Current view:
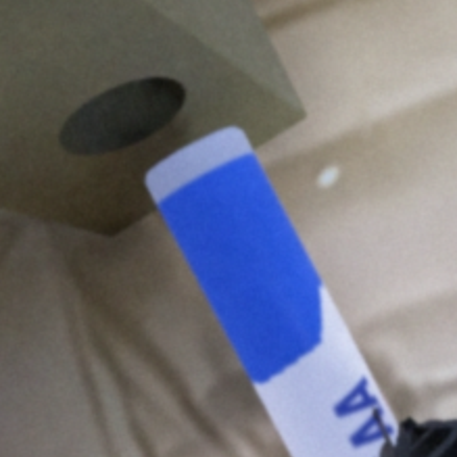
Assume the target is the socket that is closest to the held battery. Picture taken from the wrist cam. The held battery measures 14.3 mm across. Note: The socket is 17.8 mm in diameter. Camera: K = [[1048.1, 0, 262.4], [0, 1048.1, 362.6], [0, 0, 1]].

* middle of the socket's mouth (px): (123, 118)
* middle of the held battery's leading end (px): (190, 150)
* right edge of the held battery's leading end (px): (239, 124)
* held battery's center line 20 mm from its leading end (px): (262, 286)
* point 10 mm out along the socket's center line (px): (153, 183)
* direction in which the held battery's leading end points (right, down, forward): [-0.47, -0.88, -0.07]
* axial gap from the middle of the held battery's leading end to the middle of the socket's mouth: 8 mm
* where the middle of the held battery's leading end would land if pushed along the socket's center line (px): (165, 98)
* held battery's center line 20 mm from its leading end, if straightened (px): (253, 286)

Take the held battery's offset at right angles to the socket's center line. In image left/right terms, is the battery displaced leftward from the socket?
No

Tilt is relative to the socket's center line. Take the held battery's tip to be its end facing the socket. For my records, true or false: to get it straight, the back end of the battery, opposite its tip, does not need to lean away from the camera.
True

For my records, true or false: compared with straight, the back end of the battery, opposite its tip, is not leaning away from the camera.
False
